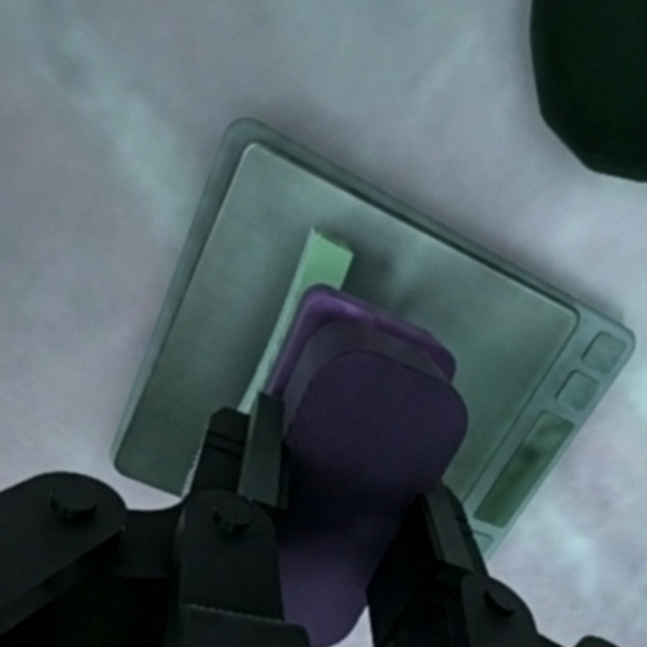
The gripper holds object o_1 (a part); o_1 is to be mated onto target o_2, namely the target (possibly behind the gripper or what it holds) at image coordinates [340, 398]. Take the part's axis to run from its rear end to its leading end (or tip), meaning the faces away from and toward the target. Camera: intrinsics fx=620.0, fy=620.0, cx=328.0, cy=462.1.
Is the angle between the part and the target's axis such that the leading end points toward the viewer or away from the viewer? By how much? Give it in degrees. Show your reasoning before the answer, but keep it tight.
Leading end at (317, 430)
30 mm back along its center line: (327, 491)
If it were straight, that would be at (325, 493)
The difference has a component of 1.6 px toward the viewer
At about 4.57 px/mm, that's 1.6 / 4.57 = 0.4 mm
Its rear end leans asin(0.4 / 30) = 1° that way, so its leading end points away from the viewer
So: 1° away

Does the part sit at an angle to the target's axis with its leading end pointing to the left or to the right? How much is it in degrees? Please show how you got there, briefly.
Leading end at (317, 430)
30 mm back along its center line: (327, 491)
If it were straight, that would be at (325, 493)
The difference has a component of 2.5 px to the right
At about 5.23 px/mm, that's 2.5 / 5.23 = 0.5 mm
Its rear end leans asin(0.5 / 30) = 1° that way, so its leading end points to the left
So: 1° left

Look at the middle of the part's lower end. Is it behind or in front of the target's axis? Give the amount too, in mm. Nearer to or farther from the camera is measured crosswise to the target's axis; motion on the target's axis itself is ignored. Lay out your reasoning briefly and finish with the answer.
Leading end at (317, 430), target at (340, 398)
Gap along the axis ≈ 30.0 mm
Pushed straight on, it lands at (312, 387)
Its miss has a component of 15.6 px toward the viewer
Scale that way ≈ 3.38 px/mm
Offset = 15.6 / 3.38 = 4.6 mm
So: 4.6 mm in front

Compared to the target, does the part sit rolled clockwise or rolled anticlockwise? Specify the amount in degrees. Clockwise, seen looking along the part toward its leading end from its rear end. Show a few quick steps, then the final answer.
Across its leading end, its midline runs from (253, 405) to (378, 454)
Matched to the target, that would run from (254, 404) to (377, 455)
So it's rolled about 1° anticlockwise
So: 1° anticlockwise

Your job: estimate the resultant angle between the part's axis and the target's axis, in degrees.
1
